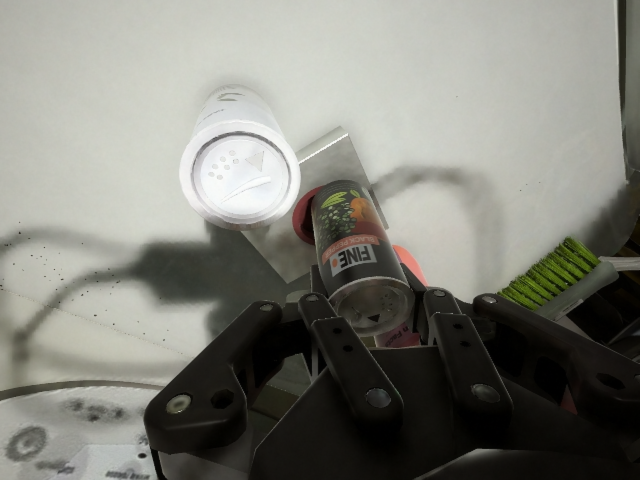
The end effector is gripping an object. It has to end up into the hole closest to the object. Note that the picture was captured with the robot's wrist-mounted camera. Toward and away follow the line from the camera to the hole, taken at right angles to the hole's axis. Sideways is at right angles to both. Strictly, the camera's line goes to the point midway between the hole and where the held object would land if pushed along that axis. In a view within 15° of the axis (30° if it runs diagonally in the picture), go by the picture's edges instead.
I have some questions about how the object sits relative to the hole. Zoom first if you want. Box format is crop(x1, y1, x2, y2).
crop(210, 140, 470, 400)
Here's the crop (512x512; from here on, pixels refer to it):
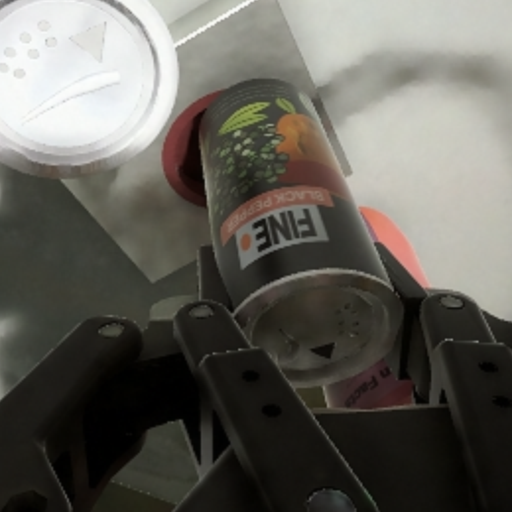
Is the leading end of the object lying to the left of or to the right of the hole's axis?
Right
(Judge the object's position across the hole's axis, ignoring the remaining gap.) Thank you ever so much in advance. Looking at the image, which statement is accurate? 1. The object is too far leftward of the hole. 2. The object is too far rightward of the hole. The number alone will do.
2
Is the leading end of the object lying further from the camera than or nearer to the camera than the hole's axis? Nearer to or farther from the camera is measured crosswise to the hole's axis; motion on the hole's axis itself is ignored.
Nearer
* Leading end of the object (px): (258, 131)
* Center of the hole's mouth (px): (231, 152)
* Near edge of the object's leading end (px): (234, 84)
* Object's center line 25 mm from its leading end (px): (270, 175)
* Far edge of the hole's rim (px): (253, 192)
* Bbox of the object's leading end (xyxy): [198, 77, 317, 178]
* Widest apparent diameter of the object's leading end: 120 px
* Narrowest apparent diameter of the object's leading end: 99 px
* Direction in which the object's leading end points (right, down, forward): [-0.09, -0.63, 0.77]
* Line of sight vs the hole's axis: 35°
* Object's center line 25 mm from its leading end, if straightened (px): (280, 170)
